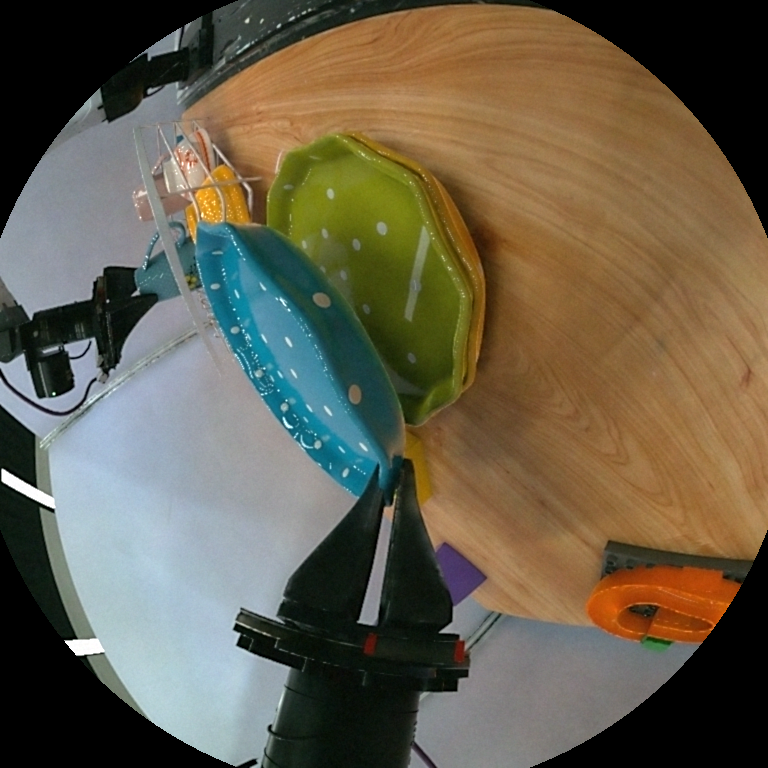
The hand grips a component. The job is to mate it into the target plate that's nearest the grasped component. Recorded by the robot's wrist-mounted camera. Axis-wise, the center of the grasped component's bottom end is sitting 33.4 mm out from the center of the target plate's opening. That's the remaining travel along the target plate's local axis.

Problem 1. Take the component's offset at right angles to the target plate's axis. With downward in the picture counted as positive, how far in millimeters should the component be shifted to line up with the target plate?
-25.4 mm

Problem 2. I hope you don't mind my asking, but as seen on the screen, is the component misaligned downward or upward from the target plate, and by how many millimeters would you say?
Downward, 25.4 mm

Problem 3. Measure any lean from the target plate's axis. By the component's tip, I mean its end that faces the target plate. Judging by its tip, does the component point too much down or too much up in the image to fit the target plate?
up

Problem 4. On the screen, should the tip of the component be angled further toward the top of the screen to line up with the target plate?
No

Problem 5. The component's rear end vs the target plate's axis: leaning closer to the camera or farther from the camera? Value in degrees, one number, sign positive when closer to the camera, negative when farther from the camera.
0.9

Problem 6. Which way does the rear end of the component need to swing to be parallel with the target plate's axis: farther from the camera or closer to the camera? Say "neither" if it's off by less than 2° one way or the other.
neither

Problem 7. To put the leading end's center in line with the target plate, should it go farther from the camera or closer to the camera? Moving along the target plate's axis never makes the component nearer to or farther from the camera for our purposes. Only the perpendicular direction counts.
Closer

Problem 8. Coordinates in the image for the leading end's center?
(302, 357)

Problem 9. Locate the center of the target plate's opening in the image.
(333, 296)

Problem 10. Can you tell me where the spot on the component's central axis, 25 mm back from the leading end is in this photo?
(270, 380)

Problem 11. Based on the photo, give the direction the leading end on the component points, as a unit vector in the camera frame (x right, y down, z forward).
[0.69, -0.57, 0.46]

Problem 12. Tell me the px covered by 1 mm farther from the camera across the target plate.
0.7

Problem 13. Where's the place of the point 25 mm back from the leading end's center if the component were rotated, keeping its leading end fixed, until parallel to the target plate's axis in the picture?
(268, 377)

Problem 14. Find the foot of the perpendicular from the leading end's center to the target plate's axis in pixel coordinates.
(287, 318)

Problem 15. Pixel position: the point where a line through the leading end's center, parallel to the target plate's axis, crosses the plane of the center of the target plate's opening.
(343, 334)
